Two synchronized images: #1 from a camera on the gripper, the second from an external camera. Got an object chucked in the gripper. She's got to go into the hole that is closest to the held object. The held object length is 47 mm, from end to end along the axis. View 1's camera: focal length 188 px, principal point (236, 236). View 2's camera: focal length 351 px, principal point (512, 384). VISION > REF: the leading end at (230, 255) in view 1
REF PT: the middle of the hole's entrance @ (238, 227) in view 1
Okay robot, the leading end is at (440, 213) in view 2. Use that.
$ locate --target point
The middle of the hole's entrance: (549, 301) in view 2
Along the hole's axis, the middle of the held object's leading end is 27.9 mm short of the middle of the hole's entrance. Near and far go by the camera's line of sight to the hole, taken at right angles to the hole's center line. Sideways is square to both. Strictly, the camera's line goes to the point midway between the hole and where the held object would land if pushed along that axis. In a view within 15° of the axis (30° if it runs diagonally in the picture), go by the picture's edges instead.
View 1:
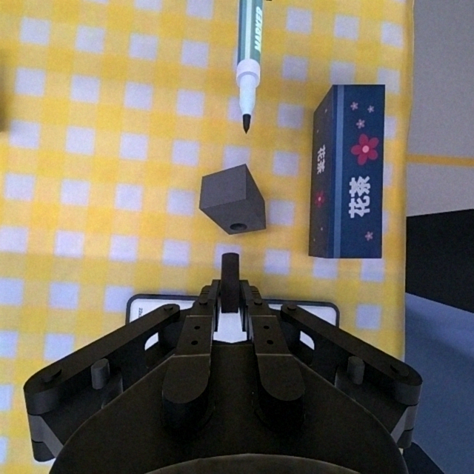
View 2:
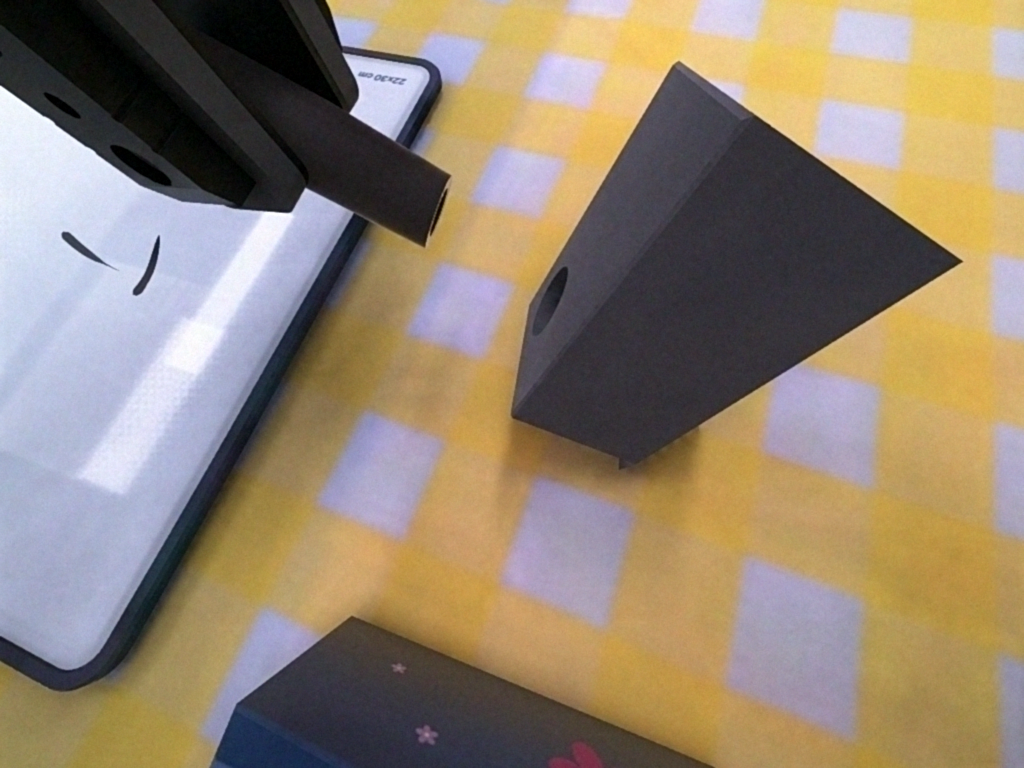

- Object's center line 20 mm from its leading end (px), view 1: (230, 277)
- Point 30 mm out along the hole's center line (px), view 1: (238, 258)
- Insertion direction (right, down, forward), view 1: [0.01, -0.92, 0.39]
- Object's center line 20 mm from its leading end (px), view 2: (339, 158)
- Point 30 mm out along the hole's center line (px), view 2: (417, 239)
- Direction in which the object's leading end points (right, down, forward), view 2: [0.88, 0.36, 0.31]
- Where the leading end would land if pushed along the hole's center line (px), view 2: (560, 272)
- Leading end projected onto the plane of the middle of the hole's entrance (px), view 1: (231, 226)

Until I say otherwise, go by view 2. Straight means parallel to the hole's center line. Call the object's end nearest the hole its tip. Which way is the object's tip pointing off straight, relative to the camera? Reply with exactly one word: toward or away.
away

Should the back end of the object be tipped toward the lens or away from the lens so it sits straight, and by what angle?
Away from the lens, 5°

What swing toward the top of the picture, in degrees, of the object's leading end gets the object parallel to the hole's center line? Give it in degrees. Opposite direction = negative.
2

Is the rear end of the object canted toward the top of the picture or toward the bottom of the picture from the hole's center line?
Up

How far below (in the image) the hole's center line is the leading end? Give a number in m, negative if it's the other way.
-0.007

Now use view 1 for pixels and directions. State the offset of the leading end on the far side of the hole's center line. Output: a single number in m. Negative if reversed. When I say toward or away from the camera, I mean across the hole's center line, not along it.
-0.002

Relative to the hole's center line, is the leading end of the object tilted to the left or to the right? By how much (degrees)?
1 degree left
